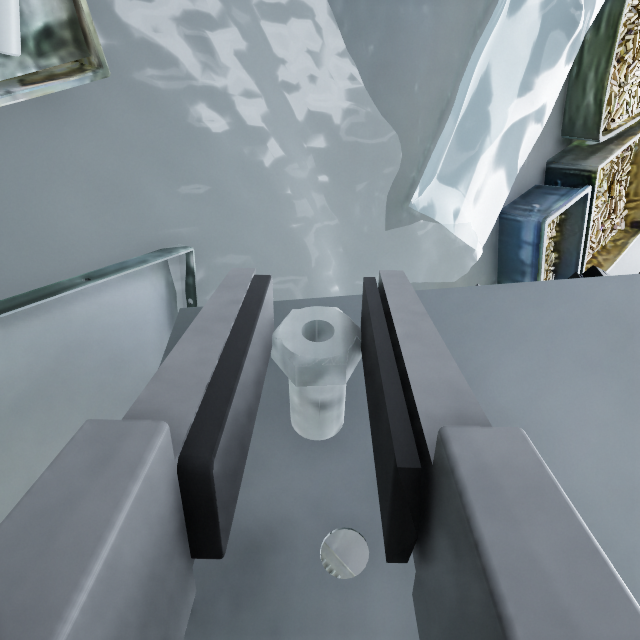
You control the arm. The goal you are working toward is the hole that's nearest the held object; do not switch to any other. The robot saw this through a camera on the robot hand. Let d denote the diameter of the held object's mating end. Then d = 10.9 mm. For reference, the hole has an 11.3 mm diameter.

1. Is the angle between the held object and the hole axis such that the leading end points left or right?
Left
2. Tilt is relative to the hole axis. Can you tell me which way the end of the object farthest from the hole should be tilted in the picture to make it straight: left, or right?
Left
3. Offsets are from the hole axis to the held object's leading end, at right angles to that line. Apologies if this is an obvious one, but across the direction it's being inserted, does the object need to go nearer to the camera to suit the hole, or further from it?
nearer
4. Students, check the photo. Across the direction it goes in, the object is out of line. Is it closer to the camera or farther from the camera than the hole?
Farther
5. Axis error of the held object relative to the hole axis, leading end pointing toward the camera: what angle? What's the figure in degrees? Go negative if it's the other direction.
1
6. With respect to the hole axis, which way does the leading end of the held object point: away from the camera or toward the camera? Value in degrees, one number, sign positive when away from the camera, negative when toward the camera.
-1
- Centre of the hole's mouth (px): (344, 552)
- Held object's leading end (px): (317, 419)
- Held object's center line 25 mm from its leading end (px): (317, 330)
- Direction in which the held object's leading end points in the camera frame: [-0.01, 0.76, 0.65]
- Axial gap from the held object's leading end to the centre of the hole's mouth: 32.0 mm
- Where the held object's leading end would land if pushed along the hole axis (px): (331, 492)
